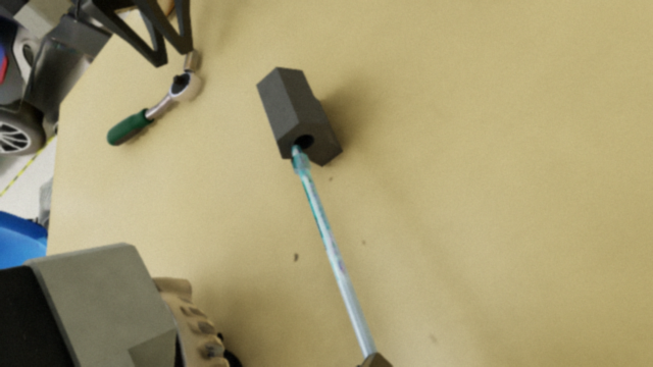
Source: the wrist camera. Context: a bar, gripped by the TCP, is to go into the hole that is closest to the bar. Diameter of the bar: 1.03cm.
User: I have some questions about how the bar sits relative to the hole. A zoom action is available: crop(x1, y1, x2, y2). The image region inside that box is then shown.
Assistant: crop(230, 100, 340, 210)
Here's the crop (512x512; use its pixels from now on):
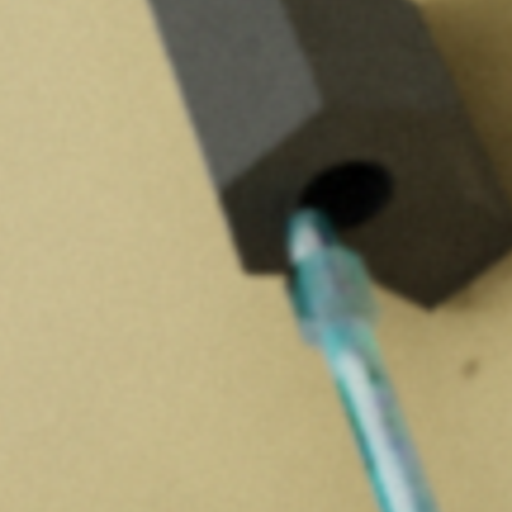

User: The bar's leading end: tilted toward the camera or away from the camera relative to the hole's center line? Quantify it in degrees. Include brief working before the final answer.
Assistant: Leading end at (304, 222)
30 mm back along its center line: (367, 395)
If it were straight, that would be at (376, 407)
The difference has a component of 13.1 px toward the camera
At about 4.56 px/mm, that's 13.1 / 4.56 = 2.9 mm
Its back end leans asin(2.9 / 30) = 6° that way, so its leading end points away from the camera
=> Away, 6°

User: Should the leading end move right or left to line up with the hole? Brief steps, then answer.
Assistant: Leading end at (304, 222), hole at (346, 196)
Gap along the axis ≈ 1.8 mm
Pushed straight in, it lands at (300, 212)
Its miss has a component of 48.6 px left
Scale that way ≈ 7.8 px/mm
Offset = 48.6 / 7.8 = 6.2 mm
=> Right

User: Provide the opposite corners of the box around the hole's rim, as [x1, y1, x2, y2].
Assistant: [298, 161, 394, 230]

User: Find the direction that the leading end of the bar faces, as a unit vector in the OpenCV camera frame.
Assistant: [-0.30, -0.73, 0.61]

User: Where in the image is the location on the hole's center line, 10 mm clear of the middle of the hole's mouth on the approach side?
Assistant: (370, 254)

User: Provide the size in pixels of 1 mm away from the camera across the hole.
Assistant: 4.9

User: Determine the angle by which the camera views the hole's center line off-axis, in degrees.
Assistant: 51°
